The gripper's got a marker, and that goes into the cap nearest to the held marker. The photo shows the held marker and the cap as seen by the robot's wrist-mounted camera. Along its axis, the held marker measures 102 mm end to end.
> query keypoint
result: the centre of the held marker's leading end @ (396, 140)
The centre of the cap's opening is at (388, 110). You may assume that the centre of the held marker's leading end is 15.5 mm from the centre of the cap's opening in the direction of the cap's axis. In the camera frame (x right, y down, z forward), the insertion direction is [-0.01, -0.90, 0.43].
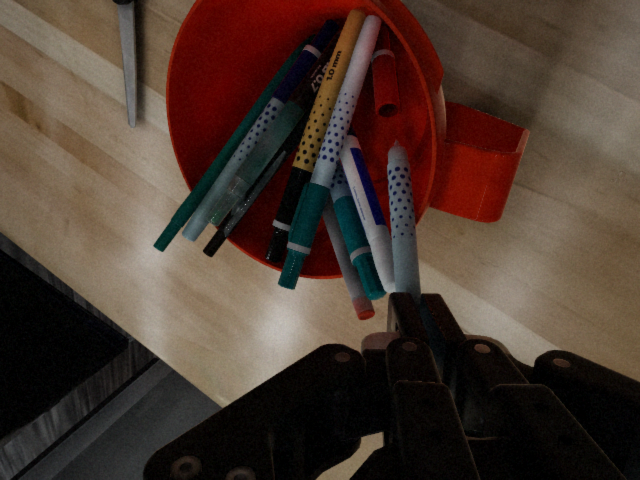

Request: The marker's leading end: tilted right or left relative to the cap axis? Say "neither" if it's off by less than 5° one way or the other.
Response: neither
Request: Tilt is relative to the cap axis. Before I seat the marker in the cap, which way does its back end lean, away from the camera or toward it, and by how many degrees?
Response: Toward the camera, by 4 degrees.
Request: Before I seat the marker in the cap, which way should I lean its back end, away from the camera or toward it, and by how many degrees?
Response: Away from the camera, by 4 degrees.
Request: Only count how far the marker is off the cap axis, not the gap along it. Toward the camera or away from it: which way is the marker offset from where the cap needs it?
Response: Away
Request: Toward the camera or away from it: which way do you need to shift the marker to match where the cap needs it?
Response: Toward
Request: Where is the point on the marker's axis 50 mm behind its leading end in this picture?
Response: (403, 234)
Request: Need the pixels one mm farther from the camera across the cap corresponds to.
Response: 1.4
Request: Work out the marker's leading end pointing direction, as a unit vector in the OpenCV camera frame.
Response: [0.02, -0.88, 0.48]
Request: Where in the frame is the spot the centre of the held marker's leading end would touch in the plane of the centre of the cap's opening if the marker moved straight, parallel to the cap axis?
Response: (393, 113)
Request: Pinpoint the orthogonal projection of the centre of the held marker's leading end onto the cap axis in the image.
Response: (391, 137)
